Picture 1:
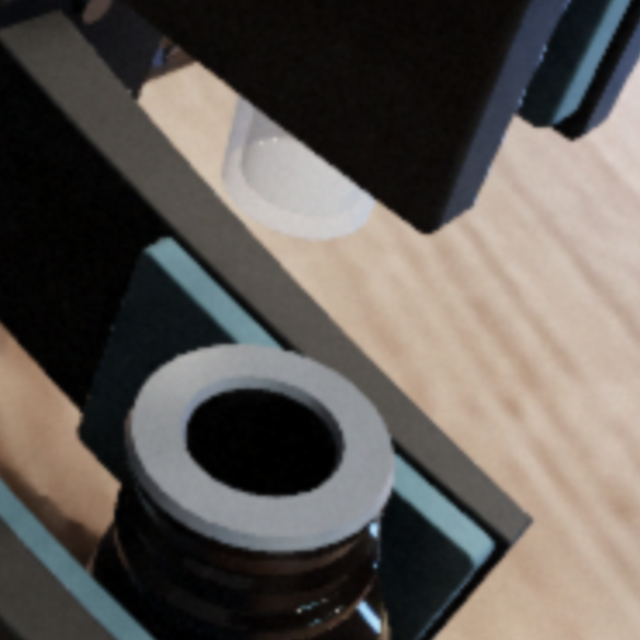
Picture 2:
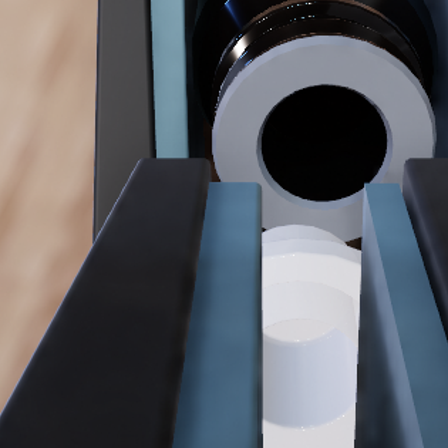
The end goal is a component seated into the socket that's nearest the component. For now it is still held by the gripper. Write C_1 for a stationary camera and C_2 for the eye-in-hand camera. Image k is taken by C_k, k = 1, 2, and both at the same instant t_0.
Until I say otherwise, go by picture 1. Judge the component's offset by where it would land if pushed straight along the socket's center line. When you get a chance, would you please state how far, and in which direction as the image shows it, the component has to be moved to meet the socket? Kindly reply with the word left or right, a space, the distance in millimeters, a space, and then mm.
right 1 mm

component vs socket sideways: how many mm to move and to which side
1 mm, right

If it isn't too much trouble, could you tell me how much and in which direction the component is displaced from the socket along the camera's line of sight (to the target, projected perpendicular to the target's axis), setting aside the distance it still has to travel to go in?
4 mm away from the camera

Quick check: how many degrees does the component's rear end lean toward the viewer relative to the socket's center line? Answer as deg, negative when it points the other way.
2
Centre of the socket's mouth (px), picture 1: (262, 434)
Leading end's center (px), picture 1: (296, 188)
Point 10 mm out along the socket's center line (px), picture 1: (283, 324)
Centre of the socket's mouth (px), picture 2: (324, 148)
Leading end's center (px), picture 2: (295, 286)
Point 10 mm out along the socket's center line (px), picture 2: (331, 201)
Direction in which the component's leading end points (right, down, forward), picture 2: [-0.01, -0.44, 0.90]
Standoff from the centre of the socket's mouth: 18 mm
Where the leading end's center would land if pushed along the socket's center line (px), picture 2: (288, 182)
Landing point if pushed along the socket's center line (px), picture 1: (256, 390)

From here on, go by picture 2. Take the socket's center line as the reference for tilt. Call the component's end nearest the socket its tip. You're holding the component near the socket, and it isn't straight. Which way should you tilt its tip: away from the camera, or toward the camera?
toward

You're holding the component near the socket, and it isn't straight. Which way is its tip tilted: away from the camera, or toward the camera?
away
